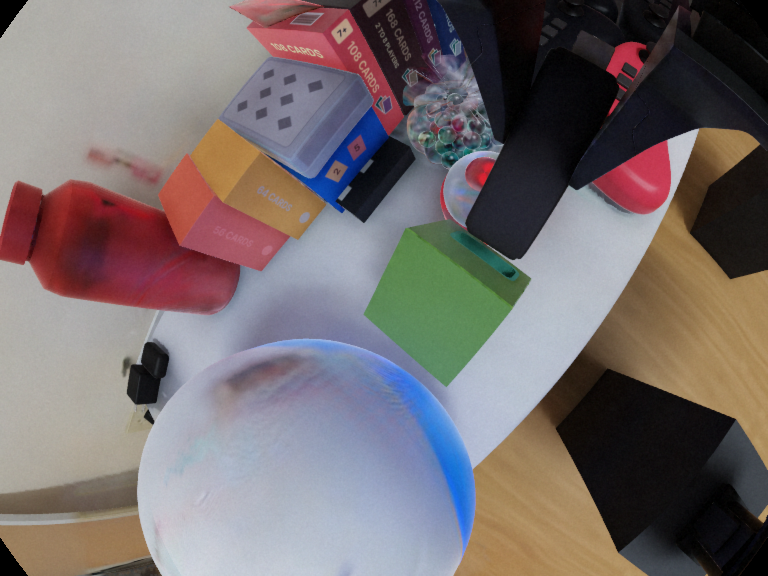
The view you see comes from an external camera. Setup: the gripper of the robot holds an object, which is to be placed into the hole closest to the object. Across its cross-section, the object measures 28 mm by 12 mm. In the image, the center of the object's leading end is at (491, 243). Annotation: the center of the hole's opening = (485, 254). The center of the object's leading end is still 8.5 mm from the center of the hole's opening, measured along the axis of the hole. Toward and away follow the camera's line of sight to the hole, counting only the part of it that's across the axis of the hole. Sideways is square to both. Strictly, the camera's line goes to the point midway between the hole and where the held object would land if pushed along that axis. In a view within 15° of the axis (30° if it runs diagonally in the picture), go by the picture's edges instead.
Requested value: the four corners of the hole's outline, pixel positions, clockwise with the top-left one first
(451, 236), (464, 232), (517, 271), (509, 279)

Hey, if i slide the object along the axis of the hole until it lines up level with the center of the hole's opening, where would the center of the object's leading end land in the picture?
(481, 259)

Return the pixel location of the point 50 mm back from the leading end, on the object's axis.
(551, 137)

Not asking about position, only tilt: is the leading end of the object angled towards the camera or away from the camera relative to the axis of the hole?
Away

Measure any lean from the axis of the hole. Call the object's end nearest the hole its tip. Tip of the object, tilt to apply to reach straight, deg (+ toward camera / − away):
7°

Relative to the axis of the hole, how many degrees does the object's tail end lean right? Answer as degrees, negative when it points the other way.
-1

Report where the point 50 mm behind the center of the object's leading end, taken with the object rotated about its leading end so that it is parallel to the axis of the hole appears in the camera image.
(553, 139)

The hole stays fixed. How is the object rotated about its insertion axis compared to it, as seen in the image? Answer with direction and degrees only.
counterclockwise 8 degrees

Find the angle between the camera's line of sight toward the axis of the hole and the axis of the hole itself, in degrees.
72°

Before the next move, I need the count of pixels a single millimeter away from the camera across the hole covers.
0.7

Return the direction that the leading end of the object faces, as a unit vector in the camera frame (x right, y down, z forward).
[-0.31, 0.71, 0.63]

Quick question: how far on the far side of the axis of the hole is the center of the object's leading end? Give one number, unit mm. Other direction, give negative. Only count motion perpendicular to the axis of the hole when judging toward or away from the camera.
-9

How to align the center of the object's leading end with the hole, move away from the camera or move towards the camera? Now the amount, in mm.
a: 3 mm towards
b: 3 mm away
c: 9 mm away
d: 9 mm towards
c

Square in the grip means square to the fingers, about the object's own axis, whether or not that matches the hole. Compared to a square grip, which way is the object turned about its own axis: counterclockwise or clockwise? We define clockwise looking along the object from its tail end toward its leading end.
Counterclockwise
